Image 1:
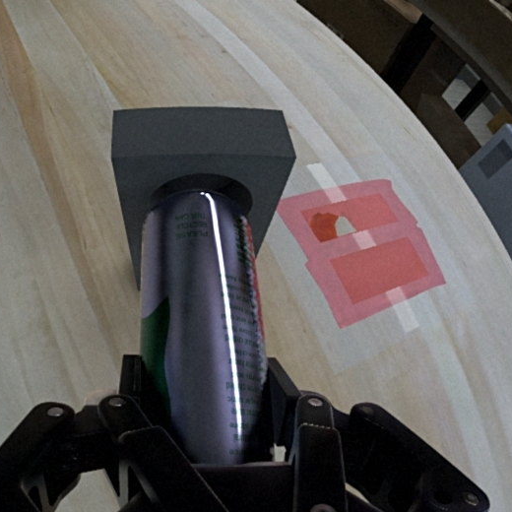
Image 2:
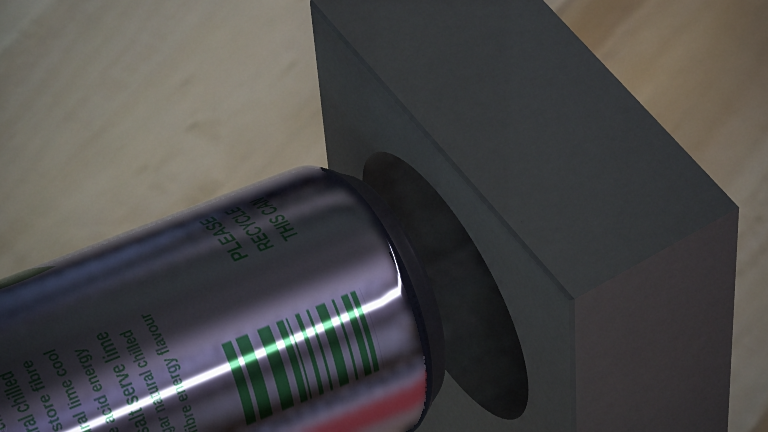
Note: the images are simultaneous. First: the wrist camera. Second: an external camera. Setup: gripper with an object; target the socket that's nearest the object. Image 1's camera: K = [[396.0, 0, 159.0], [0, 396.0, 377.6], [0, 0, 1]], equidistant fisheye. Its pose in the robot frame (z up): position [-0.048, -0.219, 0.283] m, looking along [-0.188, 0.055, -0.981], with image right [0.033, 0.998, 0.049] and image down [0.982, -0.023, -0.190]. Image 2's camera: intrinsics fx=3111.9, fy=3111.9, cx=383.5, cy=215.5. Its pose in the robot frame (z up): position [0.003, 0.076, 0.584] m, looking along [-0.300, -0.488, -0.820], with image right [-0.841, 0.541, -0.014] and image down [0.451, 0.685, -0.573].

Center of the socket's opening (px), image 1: (200, 206)
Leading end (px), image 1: (195, 219)
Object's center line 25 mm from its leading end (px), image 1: (197, 258)
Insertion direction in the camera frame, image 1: [-0.03, -0.98, 0.19]
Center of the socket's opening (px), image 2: (443, 286)
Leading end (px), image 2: (383, 289)
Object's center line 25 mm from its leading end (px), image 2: (262, 337)
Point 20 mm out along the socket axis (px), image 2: (350, 337)
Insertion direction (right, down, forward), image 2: [0.84, -0.45, 0.30]
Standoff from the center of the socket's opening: 10.5 mm
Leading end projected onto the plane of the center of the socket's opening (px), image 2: (431, 262)
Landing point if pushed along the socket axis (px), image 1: (194, 202)
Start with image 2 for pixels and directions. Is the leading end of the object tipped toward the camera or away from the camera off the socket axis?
Away
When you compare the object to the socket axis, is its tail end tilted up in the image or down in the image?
Up
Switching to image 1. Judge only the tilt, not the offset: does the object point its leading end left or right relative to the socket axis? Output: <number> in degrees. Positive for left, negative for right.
-1
